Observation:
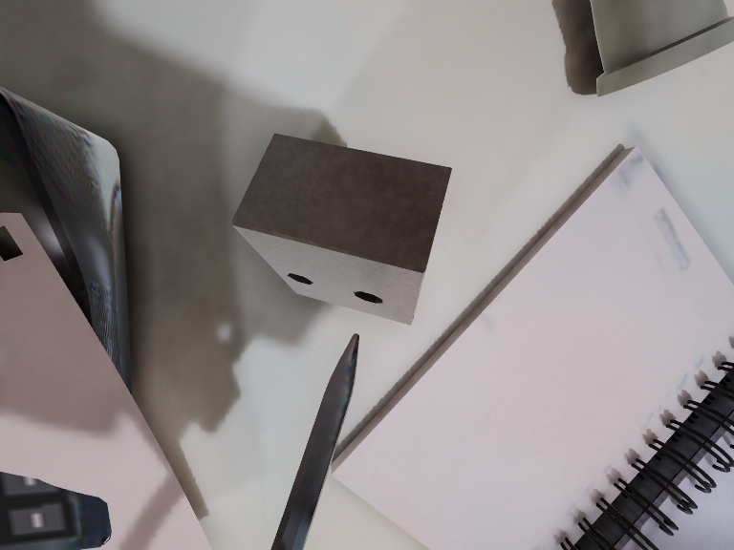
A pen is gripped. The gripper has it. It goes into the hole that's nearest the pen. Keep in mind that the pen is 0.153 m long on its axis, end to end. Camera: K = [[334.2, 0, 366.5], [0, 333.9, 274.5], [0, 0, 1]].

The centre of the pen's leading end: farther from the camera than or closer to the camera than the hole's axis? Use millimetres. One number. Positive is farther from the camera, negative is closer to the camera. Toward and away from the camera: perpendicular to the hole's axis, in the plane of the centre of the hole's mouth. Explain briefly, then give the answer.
Leading end at (357, 333), hole at (368, 297)
Gap along the axis ≈ 10.3 mm
Pushed straight in, it lands at (367, 300)
Its miss has a component of 2.9 px farther from the camera
Scale that way ≈ 0.83 px/mm
Offset = 2.9 / 0.83 = 3.5 mm
Answer: 3.5
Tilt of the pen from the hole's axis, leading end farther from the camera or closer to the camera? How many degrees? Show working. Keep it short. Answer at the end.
Leading end at (357, 333)
50 mm back along its center line: (296, 528)
If it were straight, that would be at (295, 531)
The difference has a component of 3.4 px farther from the camera
At about 1.82 px/mm, that's 3.4 / 1.82 = 1.9 mm
Its rear end leans asin(1.9 / 50) = 2° that way, so its leading end points closer to the camera
Answer: 2° closer
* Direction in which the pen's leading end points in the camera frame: [0.29, -0.92, 0.27]
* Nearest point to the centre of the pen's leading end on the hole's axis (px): (357, 331)
